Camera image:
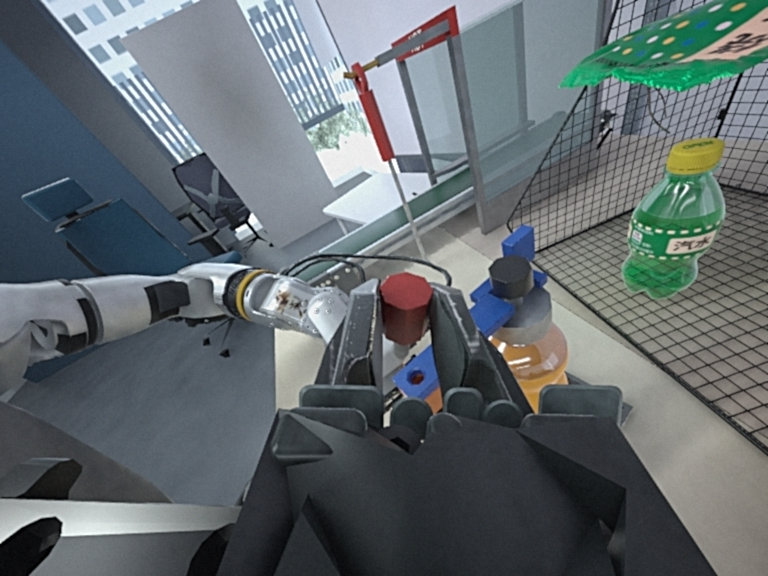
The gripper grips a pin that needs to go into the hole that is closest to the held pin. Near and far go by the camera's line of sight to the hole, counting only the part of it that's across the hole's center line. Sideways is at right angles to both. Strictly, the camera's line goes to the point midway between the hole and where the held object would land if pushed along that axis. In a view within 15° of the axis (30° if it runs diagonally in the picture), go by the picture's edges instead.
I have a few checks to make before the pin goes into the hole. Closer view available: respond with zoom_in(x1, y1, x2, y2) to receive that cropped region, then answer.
zoom_in(300, 290, 430, 420)
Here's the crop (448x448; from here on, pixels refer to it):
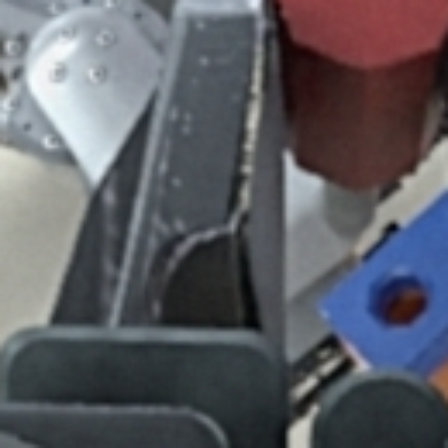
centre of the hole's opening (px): (400, 297)
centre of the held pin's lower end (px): (347, 227)
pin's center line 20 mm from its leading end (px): (355, 133)
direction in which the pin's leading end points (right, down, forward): [0.00, 0.71, 0.70]
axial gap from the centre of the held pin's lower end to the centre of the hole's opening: 24.4 mm
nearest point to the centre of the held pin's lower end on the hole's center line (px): (345, 204)
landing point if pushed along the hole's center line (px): (403, 319)

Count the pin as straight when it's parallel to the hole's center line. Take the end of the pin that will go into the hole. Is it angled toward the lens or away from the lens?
Away from the lens

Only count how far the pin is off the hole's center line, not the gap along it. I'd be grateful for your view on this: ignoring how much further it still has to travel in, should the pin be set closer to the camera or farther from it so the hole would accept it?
farther

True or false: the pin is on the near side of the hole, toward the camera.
True

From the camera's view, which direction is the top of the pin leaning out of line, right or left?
Right

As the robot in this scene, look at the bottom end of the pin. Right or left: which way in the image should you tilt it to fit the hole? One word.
right
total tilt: 22°
